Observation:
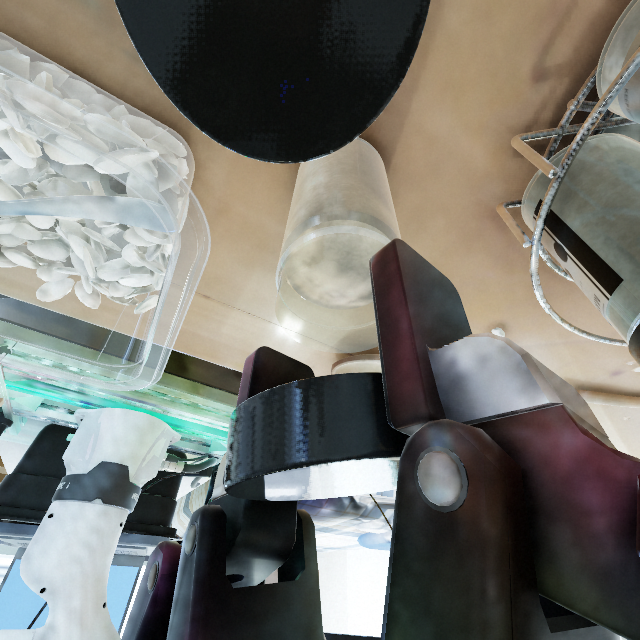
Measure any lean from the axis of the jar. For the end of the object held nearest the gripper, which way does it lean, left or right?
right
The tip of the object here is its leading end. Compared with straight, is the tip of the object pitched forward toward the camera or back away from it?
The tip is pitched forward toward the camera.
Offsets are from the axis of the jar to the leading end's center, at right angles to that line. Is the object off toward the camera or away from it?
toward
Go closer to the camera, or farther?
Farther.
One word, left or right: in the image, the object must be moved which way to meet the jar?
right
